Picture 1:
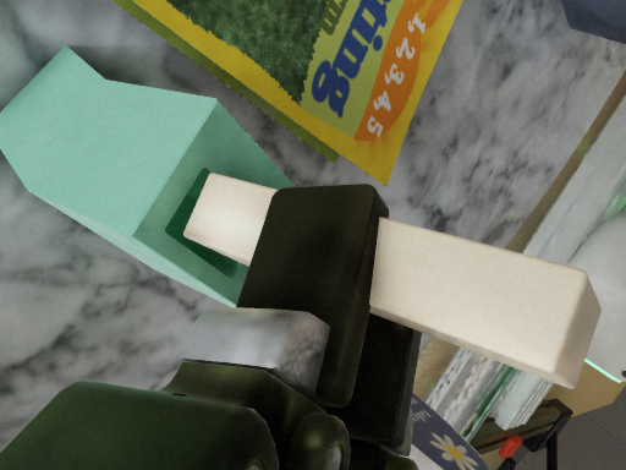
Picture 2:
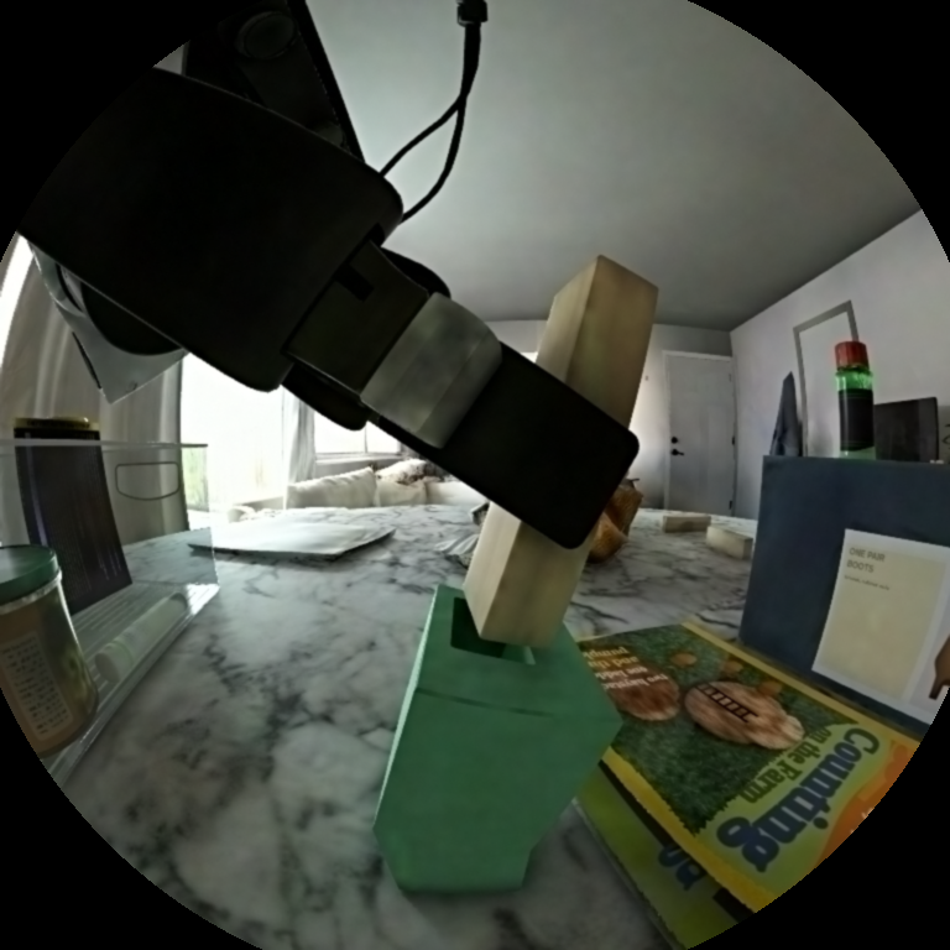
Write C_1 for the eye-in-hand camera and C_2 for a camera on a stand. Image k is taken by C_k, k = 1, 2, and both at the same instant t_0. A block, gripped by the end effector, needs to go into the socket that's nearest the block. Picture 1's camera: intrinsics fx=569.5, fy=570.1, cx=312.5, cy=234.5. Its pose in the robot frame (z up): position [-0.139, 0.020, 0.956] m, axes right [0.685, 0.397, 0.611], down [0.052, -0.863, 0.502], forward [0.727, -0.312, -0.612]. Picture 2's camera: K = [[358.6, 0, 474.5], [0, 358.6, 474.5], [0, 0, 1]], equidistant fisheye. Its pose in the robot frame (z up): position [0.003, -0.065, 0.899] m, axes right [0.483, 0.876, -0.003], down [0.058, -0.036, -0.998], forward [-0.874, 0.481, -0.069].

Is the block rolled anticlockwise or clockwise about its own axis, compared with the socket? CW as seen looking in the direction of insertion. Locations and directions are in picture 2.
anticlockwise
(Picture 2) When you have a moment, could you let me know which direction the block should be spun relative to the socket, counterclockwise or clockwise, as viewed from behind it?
Clockwise
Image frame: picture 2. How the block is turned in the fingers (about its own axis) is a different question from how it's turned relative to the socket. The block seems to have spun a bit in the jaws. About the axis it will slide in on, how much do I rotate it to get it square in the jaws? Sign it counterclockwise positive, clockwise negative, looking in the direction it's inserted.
-10.7°
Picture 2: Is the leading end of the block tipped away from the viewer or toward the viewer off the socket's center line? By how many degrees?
away, 0.6°
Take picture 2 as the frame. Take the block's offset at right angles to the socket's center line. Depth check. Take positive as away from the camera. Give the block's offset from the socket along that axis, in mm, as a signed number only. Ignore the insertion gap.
+0.8
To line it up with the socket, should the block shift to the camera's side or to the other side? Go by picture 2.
the camera's side
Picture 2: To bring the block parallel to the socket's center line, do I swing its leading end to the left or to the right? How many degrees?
right, 1.6°
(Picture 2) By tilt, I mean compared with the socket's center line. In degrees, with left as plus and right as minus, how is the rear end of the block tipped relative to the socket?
-1.6°
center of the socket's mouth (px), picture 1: x=218, y=226
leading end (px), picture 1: x=230, y=221
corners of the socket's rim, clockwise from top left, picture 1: x=204, y=165, x=264, y=222, x=231, y=280, x=163, y=231
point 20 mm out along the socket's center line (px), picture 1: x=281, y=249
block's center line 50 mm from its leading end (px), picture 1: x=423, y=285
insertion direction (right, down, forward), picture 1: [-0.76, -0.25, 0.59]
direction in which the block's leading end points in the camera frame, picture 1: [-0.78, -0.24, 0.58]
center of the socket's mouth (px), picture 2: x=489, y=627
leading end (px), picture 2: x=501, y=617
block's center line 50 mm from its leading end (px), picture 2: x=575, y=395
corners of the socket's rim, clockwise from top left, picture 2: x=454, y=596, x=517, y=612, x=536, y=665, x=450, y=646
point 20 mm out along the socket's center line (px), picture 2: x=517, y=542
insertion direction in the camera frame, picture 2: [-0.28, 0.96, 0.03]
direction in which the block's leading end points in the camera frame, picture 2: [-0.31, 0.95, 0.04]
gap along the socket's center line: 2.8 mm
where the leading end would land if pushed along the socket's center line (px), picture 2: x=497, y=628
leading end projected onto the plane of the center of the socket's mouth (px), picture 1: x=221, y=219
